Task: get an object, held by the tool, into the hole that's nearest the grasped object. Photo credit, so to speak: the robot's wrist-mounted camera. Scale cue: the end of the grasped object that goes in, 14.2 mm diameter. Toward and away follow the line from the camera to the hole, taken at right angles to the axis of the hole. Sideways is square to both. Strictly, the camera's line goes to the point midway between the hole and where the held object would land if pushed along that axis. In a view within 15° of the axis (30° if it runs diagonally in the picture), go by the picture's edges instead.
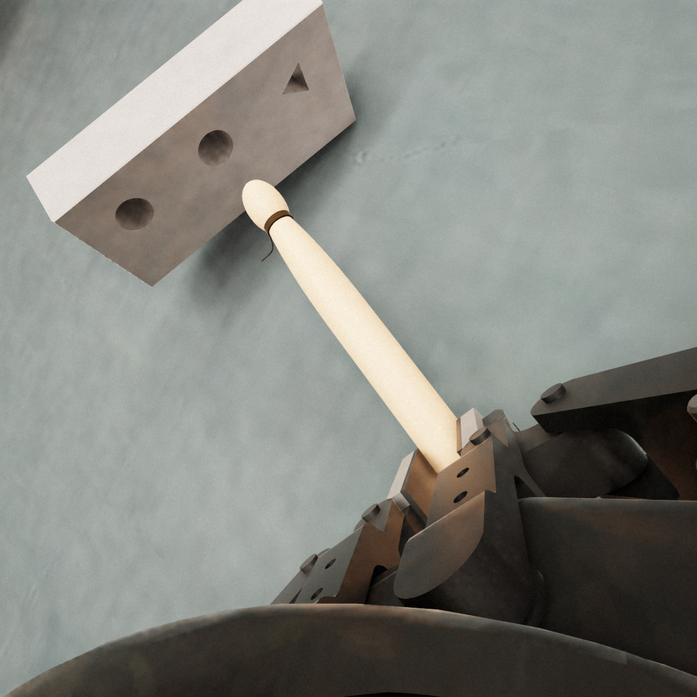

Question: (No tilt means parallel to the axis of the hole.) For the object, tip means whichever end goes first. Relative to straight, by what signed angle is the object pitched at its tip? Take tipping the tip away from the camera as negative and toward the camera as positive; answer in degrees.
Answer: +9°
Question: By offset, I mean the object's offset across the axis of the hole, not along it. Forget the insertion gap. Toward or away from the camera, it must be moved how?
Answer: Away from the camera
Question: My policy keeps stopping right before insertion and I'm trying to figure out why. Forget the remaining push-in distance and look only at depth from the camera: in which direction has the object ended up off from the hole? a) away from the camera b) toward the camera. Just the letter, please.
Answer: b
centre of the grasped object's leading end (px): (249, 184)
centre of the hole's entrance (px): (216, 148)
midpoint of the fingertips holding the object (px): (459, 464)
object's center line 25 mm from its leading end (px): (285, 232)
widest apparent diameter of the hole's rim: 38 px
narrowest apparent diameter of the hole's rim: 32 px
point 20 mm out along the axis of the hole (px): (240, 176)
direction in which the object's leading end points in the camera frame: [-0.58, -0.78, 0.22]
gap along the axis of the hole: 27.9 mm
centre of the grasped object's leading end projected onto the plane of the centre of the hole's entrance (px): (213, 144)
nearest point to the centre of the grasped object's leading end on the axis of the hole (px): (251, 188)
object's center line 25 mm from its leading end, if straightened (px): (284, 225)
